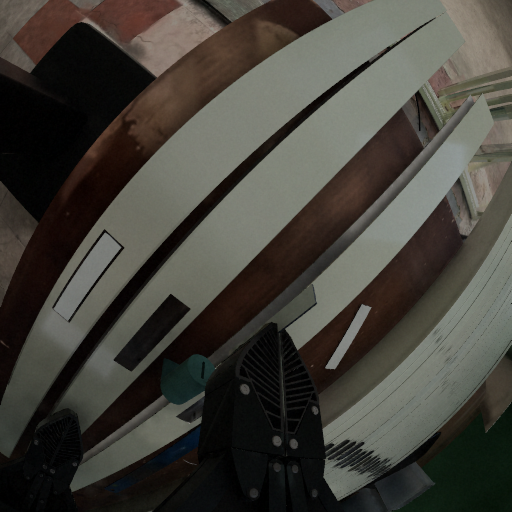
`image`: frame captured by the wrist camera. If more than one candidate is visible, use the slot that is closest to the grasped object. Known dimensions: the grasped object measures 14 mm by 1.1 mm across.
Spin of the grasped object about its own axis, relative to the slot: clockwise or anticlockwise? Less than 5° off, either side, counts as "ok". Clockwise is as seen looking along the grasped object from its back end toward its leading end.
ok
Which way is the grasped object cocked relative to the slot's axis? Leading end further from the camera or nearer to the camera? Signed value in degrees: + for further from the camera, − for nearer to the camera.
12
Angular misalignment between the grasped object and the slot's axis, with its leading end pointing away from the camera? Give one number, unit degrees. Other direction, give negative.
12
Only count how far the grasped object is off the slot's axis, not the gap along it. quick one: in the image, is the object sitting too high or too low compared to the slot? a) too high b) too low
b
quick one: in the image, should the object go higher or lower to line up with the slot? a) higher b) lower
a
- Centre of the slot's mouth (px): (203, 369)
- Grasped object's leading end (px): (228, 360)
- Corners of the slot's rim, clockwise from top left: (202, 361), (205, 362), (203, 379), (200, 377)
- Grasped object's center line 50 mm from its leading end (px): (280, 321)
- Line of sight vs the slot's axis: 49°
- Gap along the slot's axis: 21.5 mm
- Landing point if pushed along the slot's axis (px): (208, 374)
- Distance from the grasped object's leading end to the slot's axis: 4.8 mm
